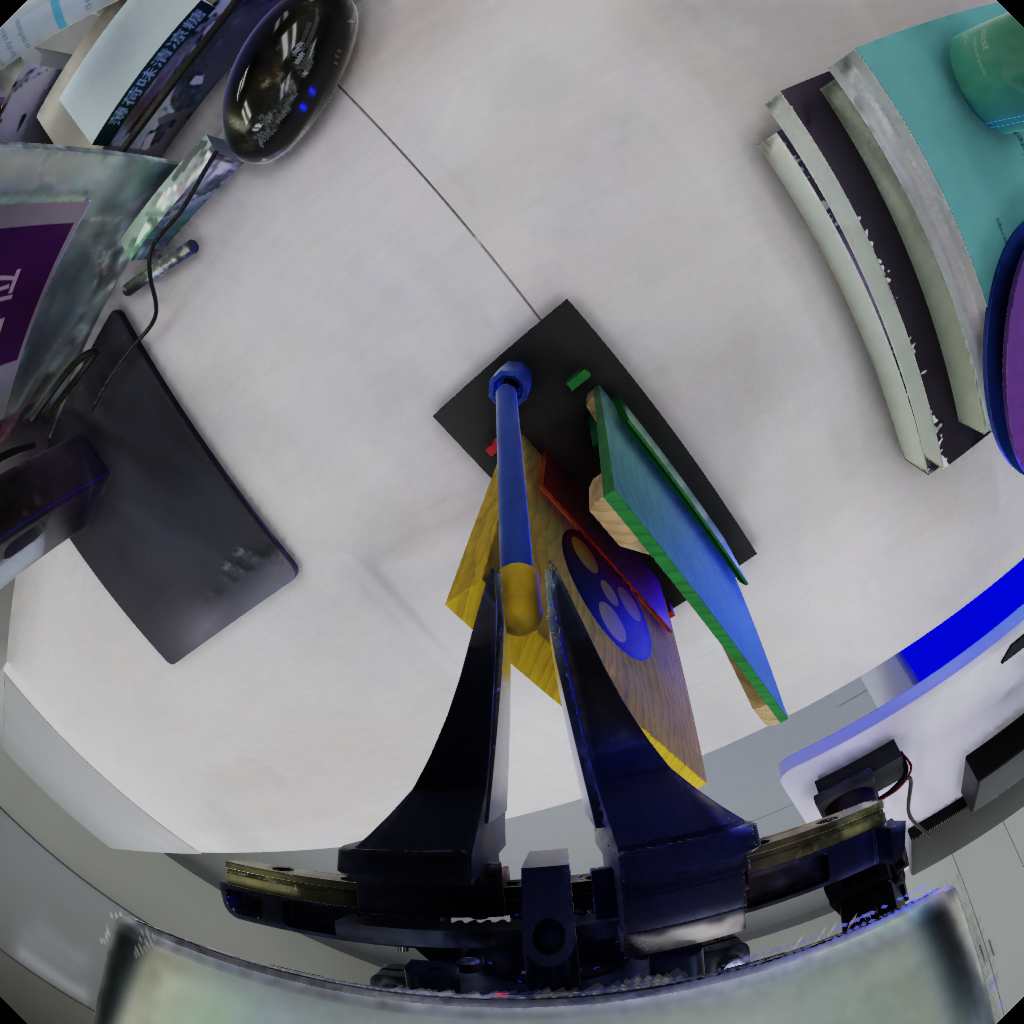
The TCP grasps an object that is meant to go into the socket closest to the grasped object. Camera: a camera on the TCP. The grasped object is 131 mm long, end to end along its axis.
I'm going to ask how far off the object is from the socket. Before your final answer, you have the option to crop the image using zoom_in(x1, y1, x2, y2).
zoom_in(430, 330, 530, 430)
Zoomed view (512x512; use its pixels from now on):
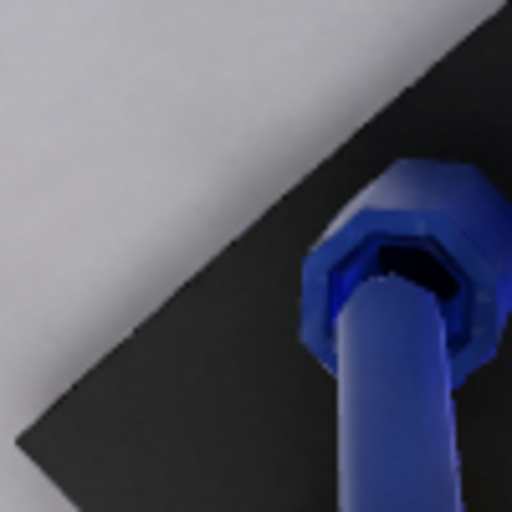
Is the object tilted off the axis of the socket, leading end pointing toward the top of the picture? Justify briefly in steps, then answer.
Leading end at (389, 308)
30 mm back along its center line: (400, 478)
If it were straight, that would be at (346, 385)
The difference has a component of 95.7 px toward the bottom of the picture
At about 12.1 px/mm, that's 95.7 / 12.1 = 7.9 mm
Its tail end leans asin(7.9 / 30) = 15° that way, so its leading end points toward the top of the picture
Answer: Yes
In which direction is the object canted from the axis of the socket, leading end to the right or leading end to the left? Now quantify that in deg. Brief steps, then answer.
Leading end at (389, 308)
30 mm back along its center line: (400, 478)
If it were straight, that would be at (346, 385)
The difference has a component of 51.3 px to the right
At about 12.5 px/mm, that's 51.3 / 12.5 = 4.1 mm
Its tail end leans asin(4.1 / 30) = 8° that way, so its leading end points to the left
Answer: 8° left
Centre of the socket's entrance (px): (399, 306)
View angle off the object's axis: 27°
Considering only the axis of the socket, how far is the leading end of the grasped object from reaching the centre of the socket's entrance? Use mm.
Hard to tell from nearly end-on: about 0 to 13 mm. A side view would settle it.
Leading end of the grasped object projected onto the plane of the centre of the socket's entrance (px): (391, 306)
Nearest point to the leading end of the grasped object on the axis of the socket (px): (398, 308)
